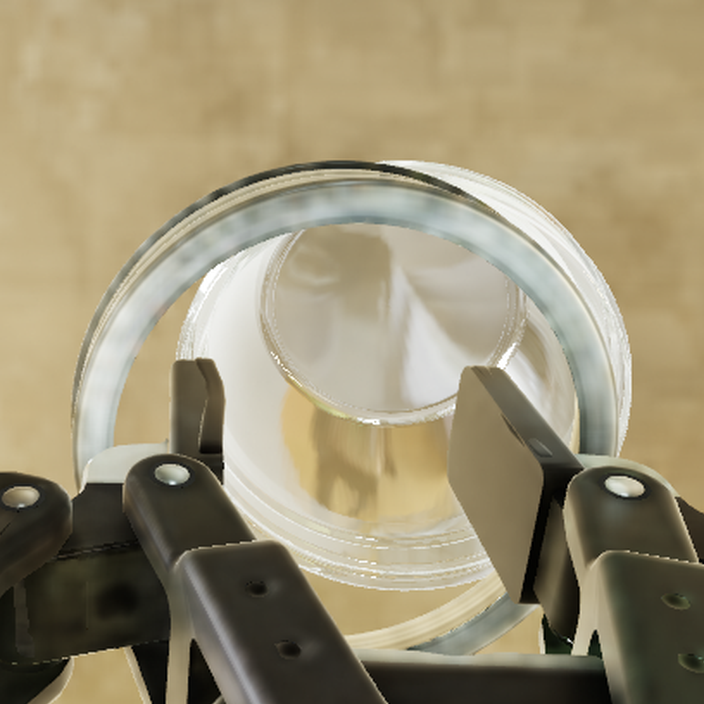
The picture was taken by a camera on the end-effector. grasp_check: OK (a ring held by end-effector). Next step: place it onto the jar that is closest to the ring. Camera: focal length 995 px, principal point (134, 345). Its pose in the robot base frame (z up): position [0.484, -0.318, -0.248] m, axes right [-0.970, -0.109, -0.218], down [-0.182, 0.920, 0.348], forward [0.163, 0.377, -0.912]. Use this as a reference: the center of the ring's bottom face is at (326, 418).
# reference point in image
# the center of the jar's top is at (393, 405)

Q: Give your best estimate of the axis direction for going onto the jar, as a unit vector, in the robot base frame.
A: [0.00, 0.00, -1.00]
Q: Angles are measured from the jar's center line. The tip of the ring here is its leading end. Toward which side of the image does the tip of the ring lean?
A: Left
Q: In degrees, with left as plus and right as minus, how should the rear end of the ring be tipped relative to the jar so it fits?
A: +12°
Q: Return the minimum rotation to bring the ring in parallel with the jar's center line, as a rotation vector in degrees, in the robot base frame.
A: [-7, 11, 0]
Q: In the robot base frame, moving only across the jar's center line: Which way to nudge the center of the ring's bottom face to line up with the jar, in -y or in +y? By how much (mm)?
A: +y, 3 mm
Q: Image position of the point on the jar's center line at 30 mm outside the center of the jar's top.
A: (397, 480)
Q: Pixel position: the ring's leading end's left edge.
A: (71, 425)
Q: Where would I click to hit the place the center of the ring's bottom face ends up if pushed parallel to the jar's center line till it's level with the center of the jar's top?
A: (330, 377)
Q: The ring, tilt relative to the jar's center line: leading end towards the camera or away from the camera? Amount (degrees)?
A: Away, 5 degrees
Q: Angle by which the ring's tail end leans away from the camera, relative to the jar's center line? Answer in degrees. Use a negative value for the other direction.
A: -5
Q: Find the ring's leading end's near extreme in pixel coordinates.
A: (325, 160)
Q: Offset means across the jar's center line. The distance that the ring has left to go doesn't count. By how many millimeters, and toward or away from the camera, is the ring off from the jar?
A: 5 mm toward the camera.
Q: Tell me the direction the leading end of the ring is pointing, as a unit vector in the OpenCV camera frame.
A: [0.02, -0.27, 0.96]
